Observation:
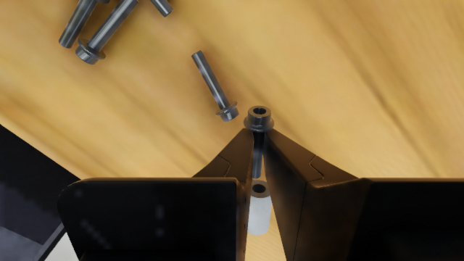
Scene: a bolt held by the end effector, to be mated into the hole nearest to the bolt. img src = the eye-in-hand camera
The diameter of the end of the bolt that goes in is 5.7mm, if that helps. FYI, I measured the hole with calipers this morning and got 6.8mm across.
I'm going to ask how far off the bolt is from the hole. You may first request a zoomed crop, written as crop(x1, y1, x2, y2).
crop(190, 100, 290, 200)
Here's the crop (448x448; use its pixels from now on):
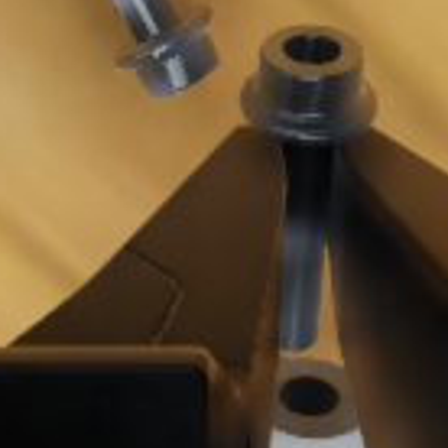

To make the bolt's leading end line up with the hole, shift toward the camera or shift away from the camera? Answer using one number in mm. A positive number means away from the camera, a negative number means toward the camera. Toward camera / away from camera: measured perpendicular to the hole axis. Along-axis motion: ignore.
0

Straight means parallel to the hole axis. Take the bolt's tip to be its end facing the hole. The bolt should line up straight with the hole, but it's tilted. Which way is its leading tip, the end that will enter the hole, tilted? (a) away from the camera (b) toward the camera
a

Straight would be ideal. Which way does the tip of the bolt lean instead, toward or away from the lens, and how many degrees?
Away from the lens, 10°

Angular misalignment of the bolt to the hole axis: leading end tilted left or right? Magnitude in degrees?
0°
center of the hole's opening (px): (309, 396)
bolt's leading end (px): (292, 334)
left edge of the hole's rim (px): (278, 393)
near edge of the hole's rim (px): (307, 416)
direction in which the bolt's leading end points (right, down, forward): [0.00, 0.82, 0.58]
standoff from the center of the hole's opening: 8 mm
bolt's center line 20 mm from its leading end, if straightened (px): (304, 173)
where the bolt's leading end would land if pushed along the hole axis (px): (287, 393)
